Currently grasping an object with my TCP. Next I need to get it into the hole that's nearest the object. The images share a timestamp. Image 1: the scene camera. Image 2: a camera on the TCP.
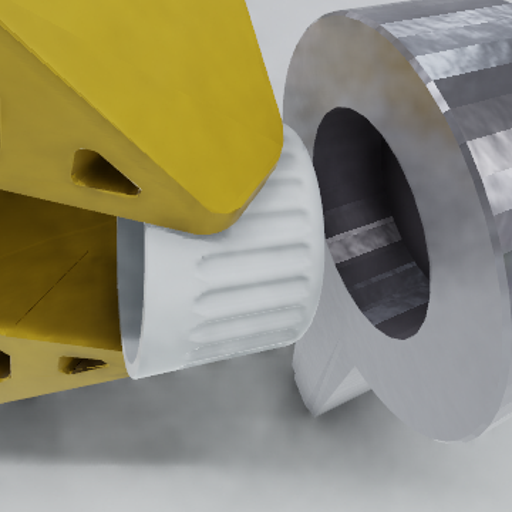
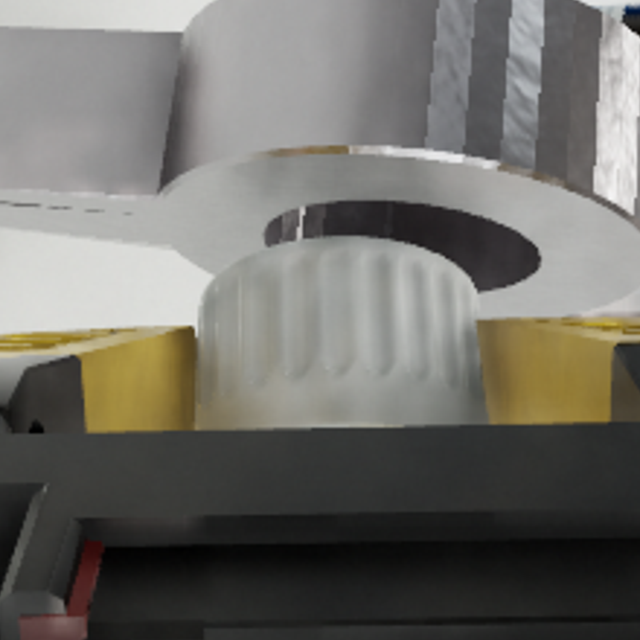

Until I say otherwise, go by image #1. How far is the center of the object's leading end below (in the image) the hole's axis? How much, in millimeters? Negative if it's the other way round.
-2.3
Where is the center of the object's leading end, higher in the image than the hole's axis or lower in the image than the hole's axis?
Higher
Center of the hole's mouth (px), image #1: [362, 221]
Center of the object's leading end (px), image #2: [337, 295]
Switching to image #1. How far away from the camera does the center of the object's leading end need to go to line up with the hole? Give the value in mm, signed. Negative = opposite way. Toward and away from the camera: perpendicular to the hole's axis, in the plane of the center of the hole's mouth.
-8.0
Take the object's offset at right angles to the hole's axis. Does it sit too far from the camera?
Yes.
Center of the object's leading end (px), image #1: [286, 228]
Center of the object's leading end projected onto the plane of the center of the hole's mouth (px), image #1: [336, 212]
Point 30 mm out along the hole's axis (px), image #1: [117, 304]
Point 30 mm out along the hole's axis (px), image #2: [374, 525]
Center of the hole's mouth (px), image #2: [400, 251]
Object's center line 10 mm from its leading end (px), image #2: [340, 383]
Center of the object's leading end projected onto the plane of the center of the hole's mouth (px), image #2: [345, 228]
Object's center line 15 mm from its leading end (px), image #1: [172, 239]
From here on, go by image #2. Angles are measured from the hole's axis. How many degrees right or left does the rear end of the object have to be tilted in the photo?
7.5° left.
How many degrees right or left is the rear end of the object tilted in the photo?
7.5° right.
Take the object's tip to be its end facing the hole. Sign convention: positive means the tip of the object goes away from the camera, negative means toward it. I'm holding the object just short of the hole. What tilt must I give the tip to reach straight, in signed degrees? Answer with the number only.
-8.9
